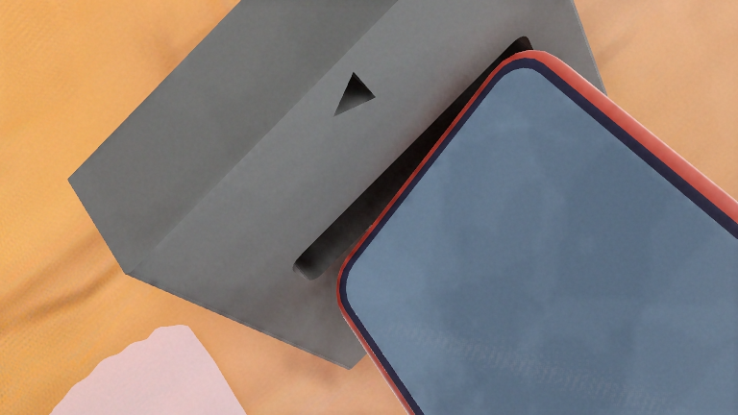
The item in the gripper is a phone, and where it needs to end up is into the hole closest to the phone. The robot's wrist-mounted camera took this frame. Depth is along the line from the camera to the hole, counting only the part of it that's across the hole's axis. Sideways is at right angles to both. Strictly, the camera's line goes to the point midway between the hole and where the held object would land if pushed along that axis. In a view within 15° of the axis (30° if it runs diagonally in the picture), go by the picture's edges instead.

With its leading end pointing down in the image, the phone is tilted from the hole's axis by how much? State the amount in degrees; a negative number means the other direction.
-4
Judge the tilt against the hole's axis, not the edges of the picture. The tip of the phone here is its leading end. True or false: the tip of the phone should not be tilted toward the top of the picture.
True
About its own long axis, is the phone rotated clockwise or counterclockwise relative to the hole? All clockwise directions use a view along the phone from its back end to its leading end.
counterclockwise
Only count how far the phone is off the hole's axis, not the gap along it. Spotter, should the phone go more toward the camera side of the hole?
No
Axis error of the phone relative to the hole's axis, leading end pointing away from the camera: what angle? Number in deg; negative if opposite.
+4
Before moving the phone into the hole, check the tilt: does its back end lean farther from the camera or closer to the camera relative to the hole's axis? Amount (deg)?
4° closer
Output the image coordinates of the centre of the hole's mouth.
[414, 161]
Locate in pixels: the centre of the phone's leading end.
[426, 171]
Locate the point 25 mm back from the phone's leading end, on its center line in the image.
[487, 239]
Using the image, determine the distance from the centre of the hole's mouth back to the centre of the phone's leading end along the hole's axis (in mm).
5.6
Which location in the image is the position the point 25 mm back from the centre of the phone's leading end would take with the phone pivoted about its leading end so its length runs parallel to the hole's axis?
[495, 237]
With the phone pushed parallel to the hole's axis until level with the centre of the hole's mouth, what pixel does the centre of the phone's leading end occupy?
[412, 157]
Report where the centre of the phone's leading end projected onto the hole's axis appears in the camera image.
[428, 175]
